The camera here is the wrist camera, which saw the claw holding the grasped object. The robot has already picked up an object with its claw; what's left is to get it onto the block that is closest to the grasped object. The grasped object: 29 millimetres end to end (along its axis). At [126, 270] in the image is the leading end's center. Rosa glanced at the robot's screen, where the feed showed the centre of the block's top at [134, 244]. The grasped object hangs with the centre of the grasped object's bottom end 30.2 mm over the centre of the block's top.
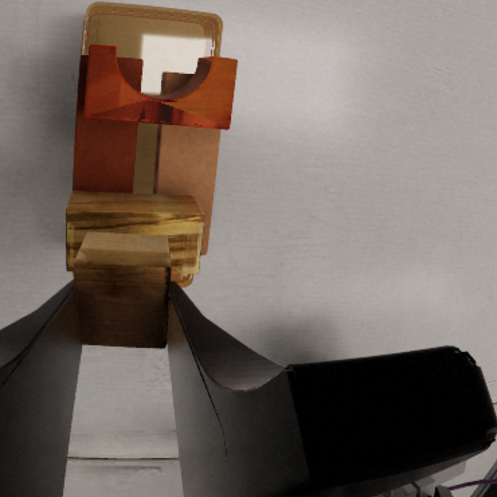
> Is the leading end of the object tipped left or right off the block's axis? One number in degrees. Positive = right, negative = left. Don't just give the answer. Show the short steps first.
Leading end at [126, 270]
20 mm back along its center line: [122, 295]
If it were straight, that would be at [128, 297]
The difference has a component of 5.0 px left
At about 3.11 px/mm, that's 5.0 / 3.11 = 1.6 mm
Its back end leans asin(1.6 / 20) = 5° that way, so its leading end points right
Final answer: 5
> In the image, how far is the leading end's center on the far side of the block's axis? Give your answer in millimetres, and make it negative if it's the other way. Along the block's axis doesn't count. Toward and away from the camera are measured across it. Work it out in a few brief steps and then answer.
Leading end at [126, 270], block at [134, 244]
Gap along the axis ≈ 30.2 mm
Pushed straight on, it lands at [124, 239]
Its miss has a component of 5.8 px to the near side
Scale that way ≈ 2.16 px/mm
Offset = 5.8 / 2.16 = 2.7 mm
Final answer: -2.7
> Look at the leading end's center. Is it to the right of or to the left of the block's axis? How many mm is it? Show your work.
Leading end at [126, 270], block at [134, 244]
Gap along the axis ≈ 30.2 mm
Pushed straight on, it lands at [124, 239]
Its miss has a component of 10.1 px left
Scale that way ≈ 2.34 px/mm
Offset = 10.1 / 2.34 = 4.3 mm
Final answer: left, 4.3 mm
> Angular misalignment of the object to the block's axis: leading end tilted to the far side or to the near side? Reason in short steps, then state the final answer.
If it were straight, the object would be seen about 26° from end-on
It's seen about 24° from end-on
Its back end leans 26 - 24 = 2° to the near side, so its leading end points to the far side
Final answer: far side
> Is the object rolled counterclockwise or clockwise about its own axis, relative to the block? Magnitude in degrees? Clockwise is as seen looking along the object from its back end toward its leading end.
0 degrees
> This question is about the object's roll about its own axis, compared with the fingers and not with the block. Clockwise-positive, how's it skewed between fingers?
+2°
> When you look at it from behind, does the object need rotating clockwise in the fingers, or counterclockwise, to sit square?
counterclockwise
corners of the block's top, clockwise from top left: [65, 209], [205, 213], [199, 275], [65, 273]
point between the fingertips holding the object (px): [122, 277]
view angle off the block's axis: 23 degrees
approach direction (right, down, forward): [-0.13, -0.31, 0.94]
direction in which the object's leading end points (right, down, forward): [-0.05, -0.26, 0.96]
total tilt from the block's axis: 6 degrees
